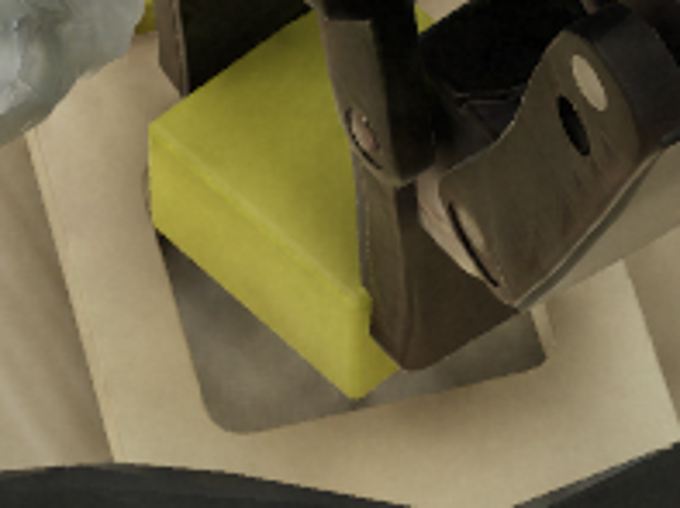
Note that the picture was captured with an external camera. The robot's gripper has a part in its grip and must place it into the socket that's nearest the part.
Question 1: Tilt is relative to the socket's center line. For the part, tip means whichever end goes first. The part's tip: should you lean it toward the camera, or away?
away

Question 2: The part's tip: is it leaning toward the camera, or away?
toward

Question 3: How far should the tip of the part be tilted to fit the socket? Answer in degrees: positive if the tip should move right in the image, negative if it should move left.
+2°

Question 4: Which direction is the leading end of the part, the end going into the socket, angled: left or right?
left

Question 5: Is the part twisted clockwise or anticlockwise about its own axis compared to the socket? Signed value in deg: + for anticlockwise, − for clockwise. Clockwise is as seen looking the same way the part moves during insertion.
+29

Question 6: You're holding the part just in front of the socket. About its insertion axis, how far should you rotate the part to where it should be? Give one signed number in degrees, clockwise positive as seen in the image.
+29°

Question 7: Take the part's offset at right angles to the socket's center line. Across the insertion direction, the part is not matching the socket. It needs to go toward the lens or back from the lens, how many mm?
Toward the lens, 0.9 mm.

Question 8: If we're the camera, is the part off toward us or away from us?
away from us

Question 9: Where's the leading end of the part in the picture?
x=361, y=232

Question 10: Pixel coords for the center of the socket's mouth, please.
x=346, y=258

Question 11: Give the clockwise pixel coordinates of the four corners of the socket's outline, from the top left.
x=134, y=158, x=474, y=82, x=565, y=362, x=214, y=442

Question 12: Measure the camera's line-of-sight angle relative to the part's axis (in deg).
37

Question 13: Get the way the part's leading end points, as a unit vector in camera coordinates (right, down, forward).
[0.00, 0.57, 0.82]

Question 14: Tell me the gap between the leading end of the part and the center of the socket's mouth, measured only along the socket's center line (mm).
3.2

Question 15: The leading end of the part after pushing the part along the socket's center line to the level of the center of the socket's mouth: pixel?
x=362, y=250
